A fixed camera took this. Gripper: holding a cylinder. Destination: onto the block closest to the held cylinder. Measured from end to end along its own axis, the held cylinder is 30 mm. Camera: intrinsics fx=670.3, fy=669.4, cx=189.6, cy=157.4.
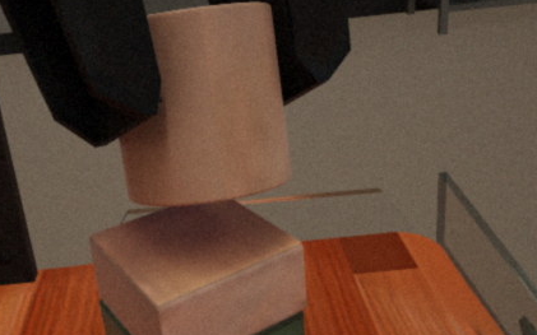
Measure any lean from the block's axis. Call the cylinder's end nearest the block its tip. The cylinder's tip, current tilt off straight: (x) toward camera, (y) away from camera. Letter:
x
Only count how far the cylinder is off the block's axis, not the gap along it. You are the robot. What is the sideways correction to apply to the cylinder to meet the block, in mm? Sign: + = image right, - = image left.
-4.4 mm
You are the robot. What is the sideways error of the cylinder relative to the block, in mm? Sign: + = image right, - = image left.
+4.4 mm
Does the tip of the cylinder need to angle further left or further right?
Further left
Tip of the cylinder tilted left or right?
Right
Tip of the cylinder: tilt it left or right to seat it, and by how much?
Left by 2°
